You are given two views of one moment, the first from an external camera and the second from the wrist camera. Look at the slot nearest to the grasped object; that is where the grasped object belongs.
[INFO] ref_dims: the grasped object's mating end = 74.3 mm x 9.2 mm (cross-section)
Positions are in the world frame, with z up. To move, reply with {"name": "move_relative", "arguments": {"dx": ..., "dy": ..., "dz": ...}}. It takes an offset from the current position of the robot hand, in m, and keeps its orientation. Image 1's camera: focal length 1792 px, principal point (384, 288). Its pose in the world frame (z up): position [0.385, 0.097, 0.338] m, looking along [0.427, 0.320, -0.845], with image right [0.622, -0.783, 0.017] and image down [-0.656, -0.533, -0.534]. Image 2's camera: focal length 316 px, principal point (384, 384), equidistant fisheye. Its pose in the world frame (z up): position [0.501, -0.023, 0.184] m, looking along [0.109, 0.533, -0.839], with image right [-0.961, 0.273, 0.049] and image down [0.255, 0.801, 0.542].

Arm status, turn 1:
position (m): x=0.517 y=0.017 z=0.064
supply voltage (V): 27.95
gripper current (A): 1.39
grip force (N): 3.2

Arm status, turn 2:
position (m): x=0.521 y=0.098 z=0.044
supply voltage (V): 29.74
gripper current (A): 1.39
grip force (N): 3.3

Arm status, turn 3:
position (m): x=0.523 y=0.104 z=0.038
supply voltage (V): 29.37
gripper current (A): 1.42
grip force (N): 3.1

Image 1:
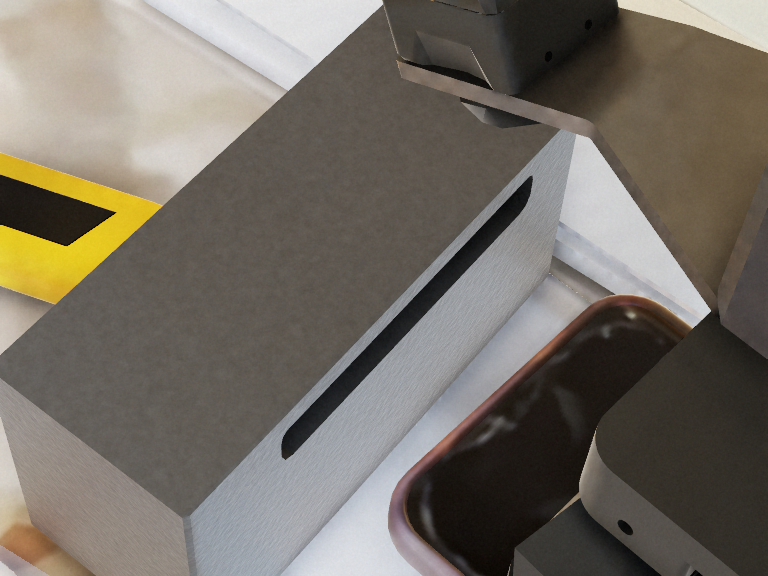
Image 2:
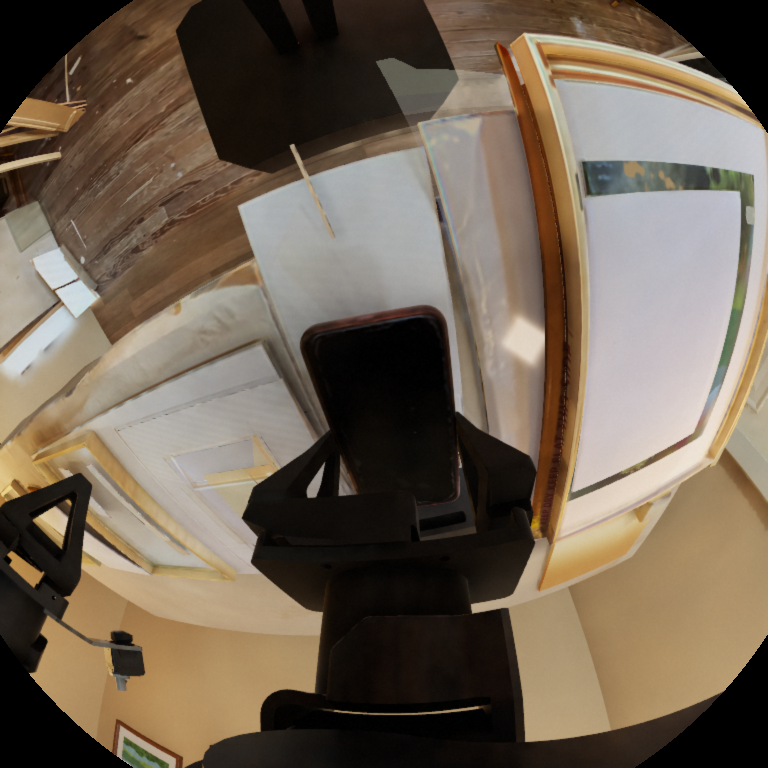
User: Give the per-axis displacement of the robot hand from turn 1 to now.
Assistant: x=0.006 y=0.087 z=-0.026
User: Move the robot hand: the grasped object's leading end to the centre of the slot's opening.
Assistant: {"name": "move_relative", "arguments": {"dx": 0.000, "dy": 0.020, "dz": 0.009}}
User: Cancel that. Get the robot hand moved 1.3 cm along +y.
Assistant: {"name": "move_relative", "arguments": {"dx": 0.000, "dy": 0.013, "dz": 0.000}}
